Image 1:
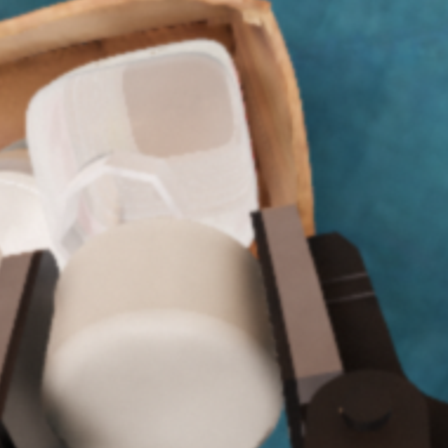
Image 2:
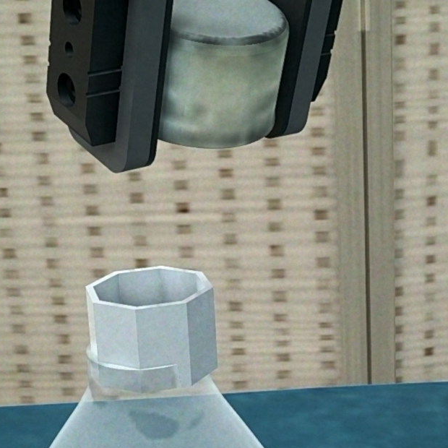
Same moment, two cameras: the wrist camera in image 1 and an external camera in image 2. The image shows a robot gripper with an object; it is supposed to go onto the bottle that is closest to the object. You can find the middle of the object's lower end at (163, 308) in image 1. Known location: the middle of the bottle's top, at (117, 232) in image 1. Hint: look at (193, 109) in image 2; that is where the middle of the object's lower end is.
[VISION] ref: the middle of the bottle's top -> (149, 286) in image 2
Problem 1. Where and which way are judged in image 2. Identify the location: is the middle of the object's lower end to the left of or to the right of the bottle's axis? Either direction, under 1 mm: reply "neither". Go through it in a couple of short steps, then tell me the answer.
Leading end at (193, 109), bottle at (149, 286)
Gap along the axis ≈ 35.2 mm
Pushed straight on, it lands at (203, 277)
Its miss has a component of 55.1 px right
Scale that way ≈ 4.89 px/mm
Offset = 55.1 / 4.89 = 11.3 mm
=> Right
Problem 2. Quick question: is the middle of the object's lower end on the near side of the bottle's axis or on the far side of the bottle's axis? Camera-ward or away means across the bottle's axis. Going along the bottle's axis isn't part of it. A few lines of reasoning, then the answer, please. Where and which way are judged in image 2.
Image 2: leading end at (193, 109), bottle at (149, 286)
Image 1: leading end at (163, 308), bottle at (117, 232)
Let g be the gap along the axis, d the offset away from image 2's camera, and s the offset to the right in image 2
s ≈ 11.3 mm
In image 2 it looks 34.2 mm out along the axis: 0.94 g + 0.33 d - 0.01 s = 34.2
In image 1 it looks 7.1 mm out along the axis: 0.31 g - 0.95 d - 0.07 s = 7.1
Solving: g = 35.4 mm, d = 3.2 mm
=> Far side
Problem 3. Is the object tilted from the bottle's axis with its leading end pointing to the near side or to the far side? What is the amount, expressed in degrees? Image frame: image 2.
Far side, 15°
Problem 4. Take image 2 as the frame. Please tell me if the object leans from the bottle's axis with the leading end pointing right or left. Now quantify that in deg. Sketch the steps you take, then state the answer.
Leading end at (193, 109)
20 mm back along its center line: (207, 14)
If it were straight, that would be at (187, 6)
The difference has a component of 19.1 px right
At about 5.25 px/mm, that's 19.1 / 5.25 = 3.6 mm
Its tail end leans asin(3.6 / 20) = 10° that way, so its leading end points left
=> Left, 10°
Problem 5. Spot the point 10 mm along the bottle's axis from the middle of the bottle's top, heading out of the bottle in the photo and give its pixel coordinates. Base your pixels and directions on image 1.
(110, 247)
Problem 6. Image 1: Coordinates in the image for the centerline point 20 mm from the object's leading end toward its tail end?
(161, 407)
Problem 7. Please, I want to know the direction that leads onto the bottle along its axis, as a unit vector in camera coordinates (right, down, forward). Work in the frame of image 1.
[0.13, -0.32, 0.94]
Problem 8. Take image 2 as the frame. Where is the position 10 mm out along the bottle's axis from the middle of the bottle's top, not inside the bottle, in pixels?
(145, 239)
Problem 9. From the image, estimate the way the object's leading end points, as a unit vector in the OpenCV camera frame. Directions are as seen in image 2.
[-0.15, 0.82, 0.55]
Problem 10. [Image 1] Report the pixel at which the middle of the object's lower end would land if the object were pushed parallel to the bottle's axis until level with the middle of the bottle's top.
(178, 239)
